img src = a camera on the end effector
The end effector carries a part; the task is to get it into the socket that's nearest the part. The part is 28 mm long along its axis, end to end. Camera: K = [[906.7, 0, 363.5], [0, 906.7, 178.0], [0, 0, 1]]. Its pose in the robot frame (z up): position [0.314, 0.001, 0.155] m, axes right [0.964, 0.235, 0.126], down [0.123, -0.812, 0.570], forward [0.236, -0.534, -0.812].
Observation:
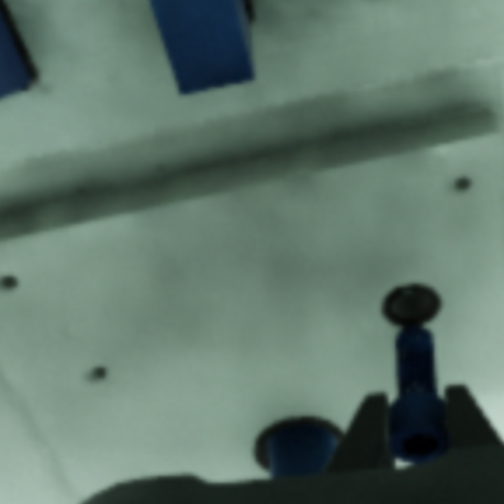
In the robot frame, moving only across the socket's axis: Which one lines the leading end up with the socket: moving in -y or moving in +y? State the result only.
+y

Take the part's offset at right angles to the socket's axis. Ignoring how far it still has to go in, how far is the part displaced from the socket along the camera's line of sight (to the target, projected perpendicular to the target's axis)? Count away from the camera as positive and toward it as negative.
+4.7 mm

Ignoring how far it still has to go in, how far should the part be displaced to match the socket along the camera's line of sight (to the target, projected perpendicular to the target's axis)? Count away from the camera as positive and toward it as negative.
-4.7 mm

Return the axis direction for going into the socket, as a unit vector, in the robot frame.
[0.00, 0.00, -1.00]

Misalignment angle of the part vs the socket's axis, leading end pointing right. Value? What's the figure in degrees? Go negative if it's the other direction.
7

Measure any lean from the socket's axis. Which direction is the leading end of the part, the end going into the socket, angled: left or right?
right

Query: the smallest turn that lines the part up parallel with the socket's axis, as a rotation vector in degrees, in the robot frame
[-2, 7, 0]

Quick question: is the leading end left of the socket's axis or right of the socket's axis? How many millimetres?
1.1 mm left

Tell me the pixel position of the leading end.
[414, 337]

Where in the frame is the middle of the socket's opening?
[411, 305]

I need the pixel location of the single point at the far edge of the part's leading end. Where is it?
[417, 350]

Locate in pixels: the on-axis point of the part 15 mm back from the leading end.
[417, 392]

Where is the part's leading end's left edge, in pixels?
[395, 340]

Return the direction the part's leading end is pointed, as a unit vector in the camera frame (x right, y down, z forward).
[0.00, -0.58, 0.81]

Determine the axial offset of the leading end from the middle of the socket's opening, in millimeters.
4.5

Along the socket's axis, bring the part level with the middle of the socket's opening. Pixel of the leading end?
[410, 322]
